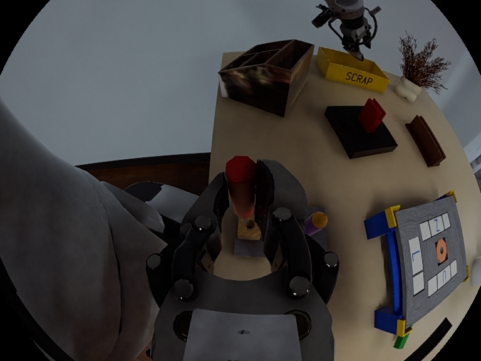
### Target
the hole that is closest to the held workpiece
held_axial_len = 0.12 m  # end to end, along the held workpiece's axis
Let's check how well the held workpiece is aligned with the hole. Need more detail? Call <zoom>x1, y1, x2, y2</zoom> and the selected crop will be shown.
<zoom>200, 160, 300, 260</zoom>
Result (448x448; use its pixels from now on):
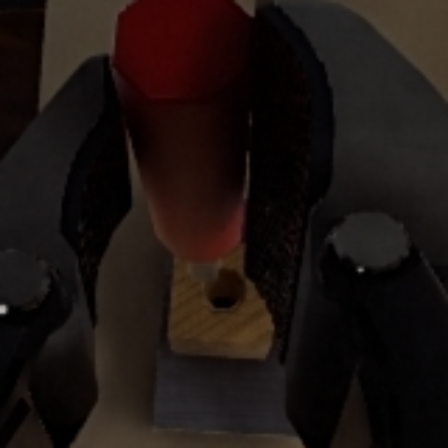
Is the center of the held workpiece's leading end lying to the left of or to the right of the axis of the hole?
Left
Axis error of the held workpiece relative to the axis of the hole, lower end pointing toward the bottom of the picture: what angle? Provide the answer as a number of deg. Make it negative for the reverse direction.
0
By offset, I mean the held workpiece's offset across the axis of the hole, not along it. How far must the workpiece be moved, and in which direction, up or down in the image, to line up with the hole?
1.5 mm down
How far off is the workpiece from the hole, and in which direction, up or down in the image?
1.5 mm up
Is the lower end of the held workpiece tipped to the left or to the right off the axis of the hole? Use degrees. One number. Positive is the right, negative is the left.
0
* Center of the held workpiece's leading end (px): [203, 266]
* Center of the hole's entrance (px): [223, 290]
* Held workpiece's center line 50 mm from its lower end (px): [198, 208]
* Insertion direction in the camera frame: [0.04, 0.44, 0.90]
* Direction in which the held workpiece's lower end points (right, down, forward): [0.05, 0.44, 0.90]
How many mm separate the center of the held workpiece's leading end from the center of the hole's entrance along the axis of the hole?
Can't tell exactly when looking along the axis: roughly 2 to 27 mm. A look from the side would help.
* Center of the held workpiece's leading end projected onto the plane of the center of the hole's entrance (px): [205, 286]
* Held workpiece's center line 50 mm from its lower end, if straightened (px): [199, 208]
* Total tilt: 0°
